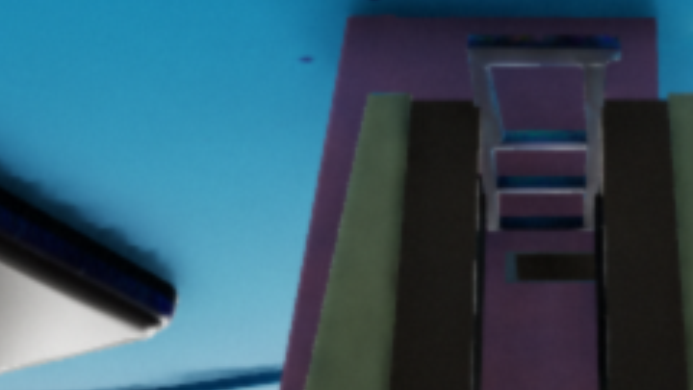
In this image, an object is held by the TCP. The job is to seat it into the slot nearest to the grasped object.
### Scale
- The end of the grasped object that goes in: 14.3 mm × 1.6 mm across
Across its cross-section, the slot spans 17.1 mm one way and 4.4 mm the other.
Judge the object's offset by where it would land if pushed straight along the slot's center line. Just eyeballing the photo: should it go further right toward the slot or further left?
It should go further right.
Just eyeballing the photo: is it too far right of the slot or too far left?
It's too far left.
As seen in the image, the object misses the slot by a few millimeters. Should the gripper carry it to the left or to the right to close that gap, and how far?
To the right, 3.7 mm
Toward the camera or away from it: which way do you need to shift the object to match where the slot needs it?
Away
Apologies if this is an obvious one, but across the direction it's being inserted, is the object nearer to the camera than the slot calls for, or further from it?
nearer
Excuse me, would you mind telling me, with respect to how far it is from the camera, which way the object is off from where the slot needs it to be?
Too near the camera
